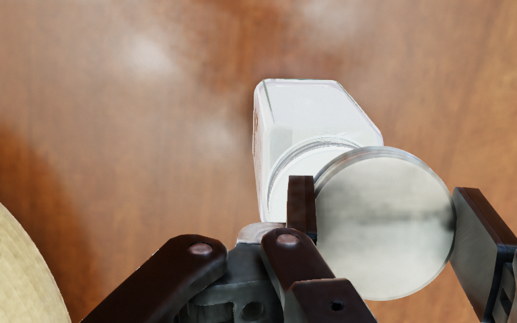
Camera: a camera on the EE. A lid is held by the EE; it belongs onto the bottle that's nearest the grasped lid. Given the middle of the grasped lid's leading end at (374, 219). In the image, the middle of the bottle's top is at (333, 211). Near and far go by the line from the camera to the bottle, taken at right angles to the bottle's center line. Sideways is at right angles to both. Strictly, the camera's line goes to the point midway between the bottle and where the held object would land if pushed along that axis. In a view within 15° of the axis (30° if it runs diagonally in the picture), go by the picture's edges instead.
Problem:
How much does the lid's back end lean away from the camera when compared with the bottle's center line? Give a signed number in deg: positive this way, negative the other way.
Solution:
-13.0
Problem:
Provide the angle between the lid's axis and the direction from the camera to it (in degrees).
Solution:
16.1
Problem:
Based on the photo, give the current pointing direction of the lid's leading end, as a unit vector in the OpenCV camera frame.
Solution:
[0.03, -0.12, 0.99]
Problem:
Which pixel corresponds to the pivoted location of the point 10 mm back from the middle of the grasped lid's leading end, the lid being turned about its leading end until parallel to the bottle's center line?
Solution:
(382, 234)
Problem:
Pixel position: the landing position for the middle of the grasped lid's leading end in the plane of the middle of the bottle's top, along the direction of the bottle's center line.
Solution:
(369, 209)
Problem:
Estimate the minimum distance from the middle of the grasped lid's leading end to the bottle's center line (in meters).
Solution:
0.0114
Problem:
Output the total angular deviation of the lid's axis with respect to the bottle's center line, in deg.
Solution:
13.1
